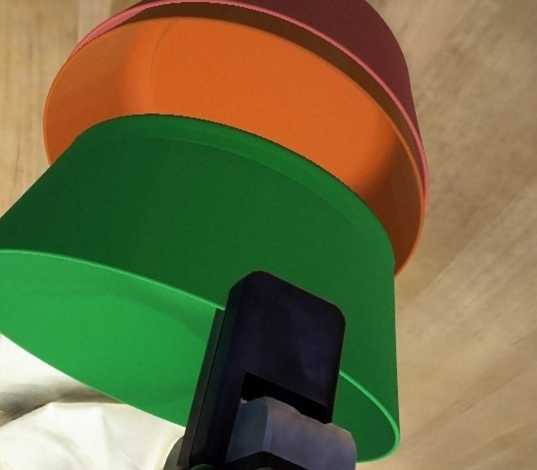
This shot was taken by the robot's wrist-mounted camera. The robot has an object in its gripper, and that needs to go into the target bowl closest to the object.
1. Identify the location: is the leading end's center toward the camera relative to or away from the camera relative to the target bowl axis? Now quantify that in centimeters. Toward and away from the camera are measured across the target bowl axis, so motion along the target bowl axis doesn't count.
0.59 cm toward
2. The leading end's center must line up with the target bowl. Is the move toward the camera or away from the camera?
Away
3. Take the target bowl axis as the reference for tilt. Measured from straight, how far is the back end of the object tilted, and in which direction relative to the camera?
14°, away from the camera
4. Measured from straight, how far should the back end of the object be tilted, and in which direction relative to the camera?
14°, toward the camera
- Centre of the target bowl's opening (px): (220, 191)
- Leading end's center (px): (225, 219)
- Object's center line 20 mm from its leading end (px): (201, 280)
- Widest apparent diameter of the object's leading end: 340 px
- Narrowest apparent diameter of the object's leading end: 156 px
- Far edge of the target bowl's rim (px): (177, 290)
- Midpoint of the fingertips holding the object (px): (285, 302)
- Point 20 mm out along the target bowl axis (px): (199, 238)
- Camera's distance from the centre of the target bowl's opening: 22.4 cm
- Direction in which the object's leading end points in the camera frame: [0.36, -0.84, 0.41]
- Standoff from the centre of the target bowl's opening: 1.46 cm
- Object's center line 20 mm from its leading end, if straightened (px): (203, 271)
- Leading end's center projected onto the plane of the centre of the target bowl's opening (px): (240, 186)
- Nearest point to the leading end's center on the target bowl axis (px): (205, 225)
